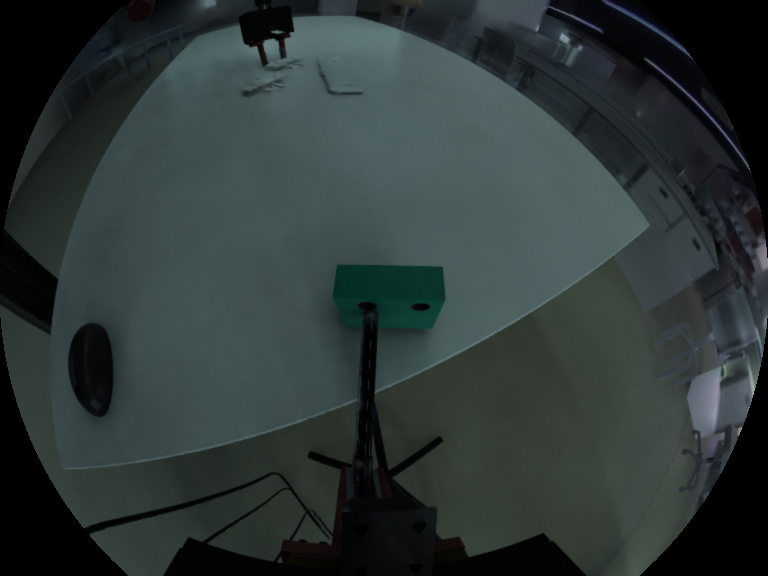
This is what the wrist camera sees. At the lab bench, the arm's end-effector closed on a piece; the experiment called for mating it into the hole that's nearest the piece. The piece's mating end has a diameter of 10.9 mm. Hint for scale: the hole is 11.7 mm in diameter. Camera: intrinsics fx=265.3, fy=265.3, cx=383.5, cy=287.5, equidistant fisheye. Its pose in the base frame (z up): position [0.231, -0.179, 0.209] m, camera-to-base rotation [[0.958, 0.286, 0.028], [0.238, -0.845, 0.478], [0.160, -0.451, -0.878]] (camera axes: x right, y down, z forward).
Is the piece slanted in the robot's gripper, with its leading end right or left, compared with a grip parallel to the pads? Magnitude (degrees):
right, 0.4°
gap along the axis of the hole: 0.8 mm
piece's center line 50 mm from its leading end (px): (366, 384)
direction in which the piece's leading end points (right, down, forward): [0.04, -0.89, 0.45]
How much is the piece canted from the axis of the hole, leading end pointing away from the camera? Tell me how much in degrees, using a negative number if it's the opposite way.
-0.5
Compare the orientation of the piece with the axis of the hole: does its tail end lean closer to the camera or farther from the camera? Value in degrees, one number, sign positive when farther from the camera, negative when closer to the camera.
+0.5
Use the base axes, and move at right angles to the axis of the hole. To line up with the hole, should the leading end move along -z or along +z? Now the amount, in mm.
+z, 8.3 mm
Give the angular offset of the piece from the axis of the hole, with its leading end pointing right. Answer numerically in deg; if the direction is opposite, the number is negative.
+0.5
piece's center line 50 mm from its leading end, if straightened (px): (367, 384)
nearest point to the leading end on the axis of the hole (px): (367, 307)
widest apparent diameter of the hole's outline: 18 px
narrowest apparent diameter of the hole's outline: 7 px
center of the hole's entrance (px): (367, 306)
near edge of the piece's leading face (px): (371, 309)
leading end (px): (370, 312)
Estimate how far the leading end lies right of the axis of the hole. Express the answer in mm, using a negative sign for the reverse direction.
+2.7
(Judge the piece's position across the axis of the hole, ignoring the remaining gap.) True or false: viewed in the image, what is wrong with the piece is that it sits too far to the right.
True
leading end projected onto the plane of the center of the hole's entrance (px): (370, 311)
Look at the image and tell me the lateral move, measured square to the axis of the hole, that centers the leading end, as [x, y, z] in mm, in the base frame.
[-3.3, -0.7, 8.3]
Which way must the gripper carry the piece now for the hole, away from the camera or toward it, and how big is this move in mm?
Toward the camera, 8.6 mm.
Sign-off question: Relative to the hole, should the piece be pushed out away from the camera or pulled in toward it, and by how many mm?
In toward the camera, 8.6 mm
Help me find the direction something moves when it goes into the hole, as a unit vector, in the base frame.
[-0.21, 0.98, 0.00]
